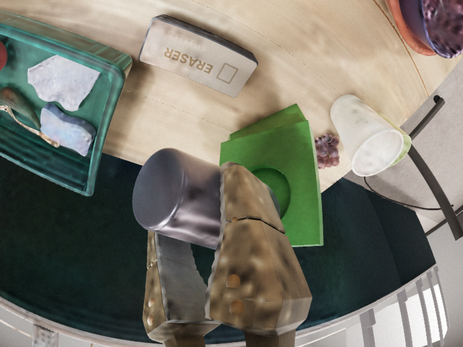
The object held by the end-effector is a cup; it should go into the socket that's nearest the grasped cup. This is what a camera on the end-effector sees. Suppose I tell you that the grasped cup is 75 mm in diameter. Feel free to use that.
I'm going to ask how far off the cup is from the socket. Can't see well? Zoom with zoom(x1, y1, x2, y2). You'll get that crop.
zoom(100, 100, 330, 330)
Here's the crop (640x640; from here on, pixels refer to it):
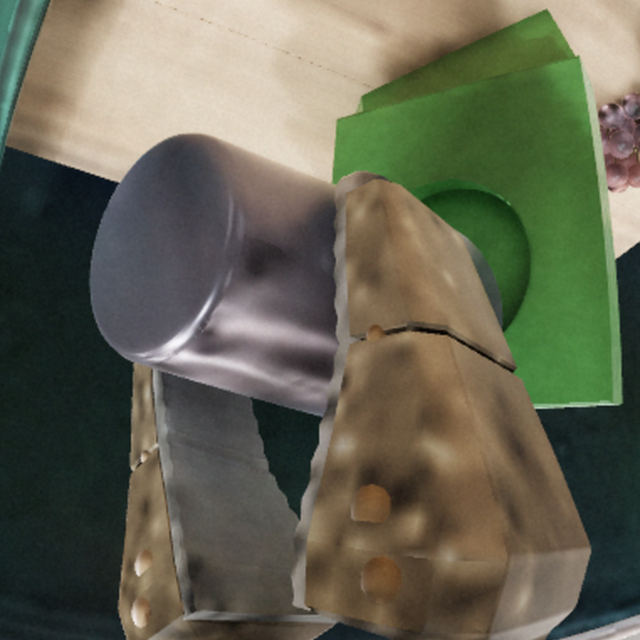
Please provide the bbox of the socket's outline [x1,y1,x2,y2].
[356, 179, 530, 365]
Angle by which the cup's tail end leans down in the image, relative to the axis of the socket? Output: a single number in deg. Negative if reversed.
0.3
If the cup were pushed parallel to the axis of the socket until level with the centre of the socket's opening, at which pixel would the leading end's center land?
(433, 335)
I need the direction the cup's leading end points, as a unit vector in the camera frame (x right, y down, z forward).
[0.53, 0.32, 0.78]
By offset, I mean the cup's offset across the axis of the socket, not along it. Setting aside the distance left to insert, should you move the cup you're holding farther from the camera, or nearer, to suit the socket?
Farther
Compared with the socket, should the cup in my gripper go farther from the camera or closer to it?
It should go farther from the camera.
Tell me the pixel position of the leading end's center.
(398, 324)
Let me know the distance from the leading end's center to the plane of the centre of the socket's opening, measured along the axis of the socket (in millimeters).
27.8 mm
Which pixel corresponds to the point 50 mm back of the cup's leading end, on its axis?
(307, 296)
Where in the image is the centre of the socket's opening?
(437, 269)
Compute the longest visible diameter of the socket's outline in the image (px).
192 px
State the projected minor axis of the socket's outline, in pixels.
167 px
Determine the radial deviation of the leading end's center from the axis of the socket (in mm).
26.1 mm
